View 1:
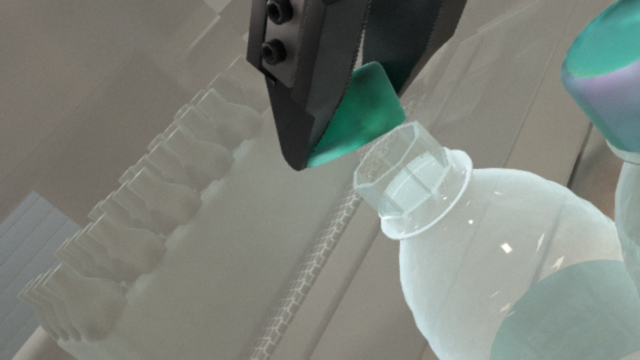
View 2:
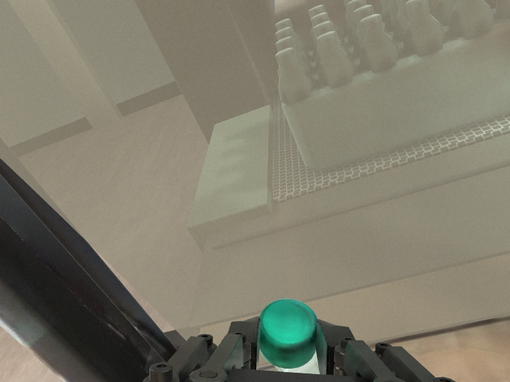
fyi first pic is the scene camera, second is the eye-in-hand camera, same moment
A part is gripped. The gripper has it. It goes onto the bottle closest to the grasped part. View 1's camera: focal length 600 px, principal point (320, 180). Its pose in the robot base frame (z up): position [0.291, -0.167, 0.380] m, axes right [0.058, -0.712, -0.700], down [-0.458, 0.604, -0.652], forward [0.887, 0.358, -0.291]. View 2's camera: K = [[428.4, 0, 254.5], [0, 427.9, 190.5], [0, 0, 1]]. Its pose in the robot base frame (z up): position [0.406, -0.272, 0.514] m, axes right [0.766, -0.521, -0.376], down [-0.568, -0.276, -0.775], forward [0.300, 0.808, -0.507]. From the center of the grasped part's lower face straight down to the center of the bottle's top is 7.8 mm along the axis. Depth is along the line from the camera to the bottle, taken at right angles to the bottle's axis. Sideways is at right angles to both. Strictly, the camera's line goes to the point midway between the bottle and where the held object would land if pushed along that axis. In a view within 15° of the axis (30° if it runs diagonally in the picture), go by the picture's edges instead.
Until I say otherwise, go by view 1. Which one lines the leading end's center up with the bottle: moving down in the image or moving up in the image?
Up
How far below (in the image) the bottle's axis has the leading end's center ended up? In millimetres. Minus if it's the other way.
3.3
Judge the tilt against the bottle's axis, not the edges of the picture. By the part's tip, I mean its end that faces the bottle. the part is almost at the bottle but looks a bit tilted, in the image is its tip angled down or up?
its tip is angled down.
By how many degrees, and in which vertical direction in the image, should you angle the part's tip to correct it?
19.0° up
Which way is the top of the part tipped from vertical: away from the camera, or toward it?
away
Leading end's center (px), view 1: (356, 143)
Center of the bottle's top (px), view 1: (385, 154)
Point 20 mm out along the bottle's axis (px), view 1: (334, 104)
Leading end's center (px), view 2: (287, 341)
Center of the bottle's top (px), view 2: (295, 354)
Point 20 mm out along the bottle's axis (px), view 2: (282, 331)
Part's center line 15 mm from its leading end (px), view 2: (288, 324)
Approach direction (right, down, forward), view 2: [0.38, 0.78, 0.51]
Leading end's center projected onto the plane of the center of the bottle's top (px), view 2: (292, 350)
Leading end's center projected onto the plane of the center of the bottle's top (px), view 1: (375, 162)
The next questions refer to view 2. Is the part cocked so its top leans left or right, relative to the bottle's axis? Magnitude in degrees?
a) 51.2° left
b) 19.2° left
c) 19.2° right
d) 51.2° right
c
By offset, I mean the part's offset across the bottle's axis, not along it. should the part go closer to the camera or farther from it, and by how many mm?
closer to the camera, 3.6 mm
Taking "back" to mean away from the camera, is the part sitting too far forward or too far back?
too far back
